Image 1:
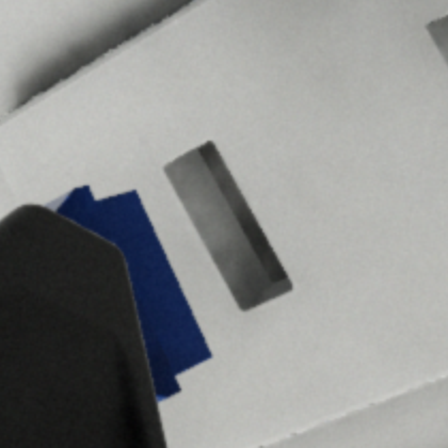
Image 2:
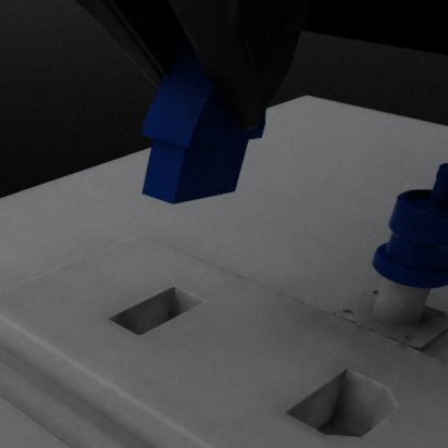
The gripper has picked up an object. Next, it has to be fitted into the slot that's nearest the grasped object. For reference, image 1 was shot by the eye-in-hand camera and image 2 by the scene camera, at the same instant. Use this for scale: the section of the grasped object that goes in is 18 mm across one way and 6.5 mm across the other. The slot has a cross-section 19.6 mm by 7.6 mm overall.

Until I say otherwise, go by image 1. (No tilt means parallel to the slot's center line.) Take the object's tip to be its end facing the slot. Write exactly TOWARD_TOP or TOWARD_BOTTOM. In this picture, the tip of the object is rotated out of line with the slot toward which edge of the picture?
TOWARD_BOTTOM
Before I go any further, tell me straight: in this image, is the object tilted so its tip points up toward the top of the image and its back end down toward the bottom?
No
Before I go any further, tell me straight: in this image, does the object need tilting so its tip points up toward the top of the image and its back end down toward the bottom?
Yes
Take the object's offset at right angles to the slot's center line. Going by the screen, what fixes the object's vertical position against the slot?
Bring it lower
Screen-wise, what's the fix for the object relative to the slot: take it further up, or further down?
Take it further down on the screen.
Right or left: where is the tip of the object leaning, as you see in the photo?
right
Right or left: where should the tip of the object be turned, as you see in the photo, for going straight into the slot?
left
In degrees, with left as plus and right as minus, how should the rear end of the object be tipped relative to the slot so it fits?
-6°
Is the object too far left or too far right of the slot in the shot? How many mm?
Right, 1.7 mm
